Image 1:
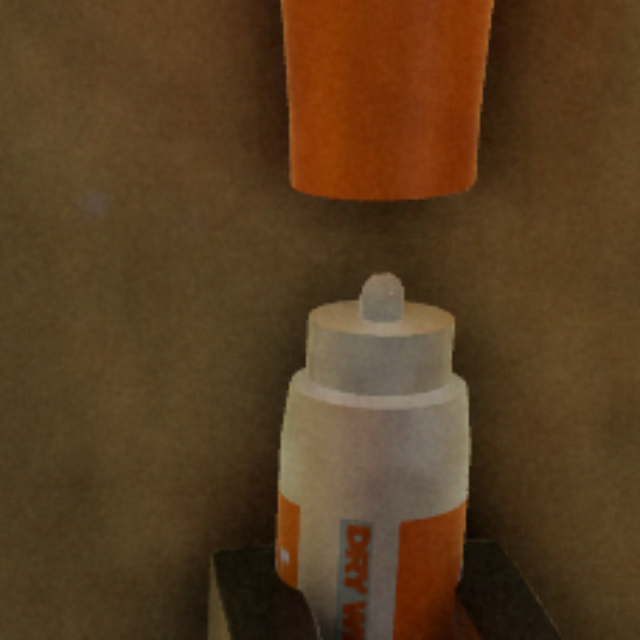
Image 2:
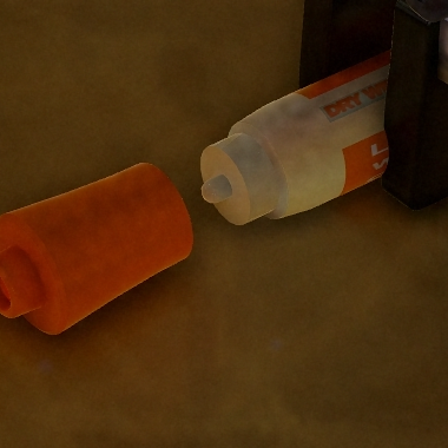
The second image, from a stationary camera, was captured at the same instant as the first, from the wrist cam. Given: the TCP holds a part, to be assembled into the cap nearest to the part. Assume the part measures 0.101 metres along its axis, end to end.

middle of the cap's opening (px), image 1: (382, 181)
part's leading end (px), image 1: (383, 273)
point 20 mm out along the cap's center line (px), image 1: (377, 407)
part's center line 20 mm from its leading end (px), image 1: (371, 488)
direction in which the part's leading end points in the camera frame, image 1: [-0.01, -0.92, -0.40]
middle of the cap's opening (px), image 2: (161, 211)
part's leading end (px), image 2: (203, 195)
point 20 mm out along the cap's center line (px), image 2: (268, 160)
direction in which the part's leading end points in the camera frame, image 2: [-0.81, 0.39, -0.44]
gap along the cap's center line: 8.3 mm
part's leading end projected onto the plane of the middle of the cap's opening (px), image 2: (158, 217)
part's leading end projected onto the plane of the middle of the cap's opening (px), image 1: (386, 177)
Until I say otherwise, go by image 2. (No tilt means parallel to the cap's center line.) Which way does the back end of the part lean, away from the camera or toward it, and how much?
Toward the camera, 2 degrees.
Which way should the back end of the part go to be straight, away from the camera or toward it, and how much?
Away from the camera, 2 degrees.
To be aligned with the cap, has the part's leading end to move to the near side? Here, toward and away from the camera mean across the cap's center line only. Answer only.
yes
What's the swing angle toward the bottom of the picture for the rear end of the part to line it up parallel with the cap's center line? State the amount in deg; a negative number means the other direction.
-1
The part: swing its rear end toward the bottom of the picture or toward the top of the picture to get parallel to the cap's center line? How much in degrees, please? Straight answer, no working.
1° up
